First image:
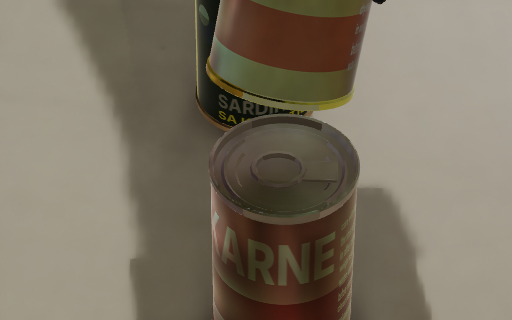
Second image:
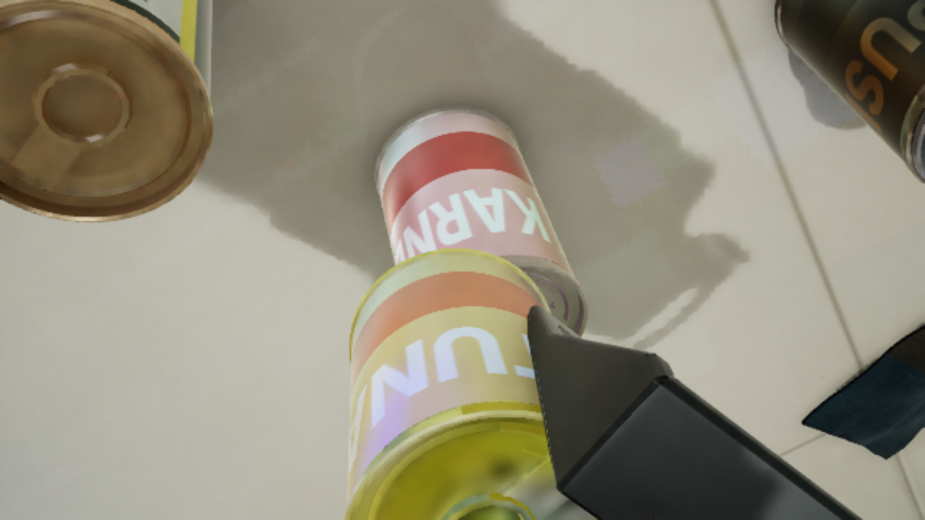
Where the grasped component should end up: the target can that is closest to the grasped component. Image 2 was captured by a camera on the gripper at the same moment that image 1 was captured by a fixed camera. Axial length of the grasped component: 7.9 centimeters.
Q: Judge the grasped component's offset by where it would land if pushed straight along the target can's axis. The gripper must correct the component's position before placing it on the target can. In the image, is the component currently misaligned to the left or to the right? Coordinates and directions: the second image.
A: To the left
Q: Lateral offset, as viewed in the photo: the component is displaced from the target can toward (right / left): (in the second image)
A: Left
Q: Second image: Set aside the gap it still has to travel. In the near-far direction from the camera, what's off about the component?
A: It's too near the camera.
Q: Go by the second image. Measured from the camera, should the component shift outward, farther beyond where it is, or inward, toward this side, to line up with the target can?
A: Outward
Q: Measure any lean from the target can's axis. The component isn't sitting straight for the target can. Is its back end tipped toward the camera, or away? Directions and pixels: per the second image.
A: Toward
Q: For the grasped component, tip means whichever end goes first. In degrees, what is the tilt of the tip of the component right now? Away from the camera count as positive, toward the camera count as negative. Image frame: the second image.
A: +21°
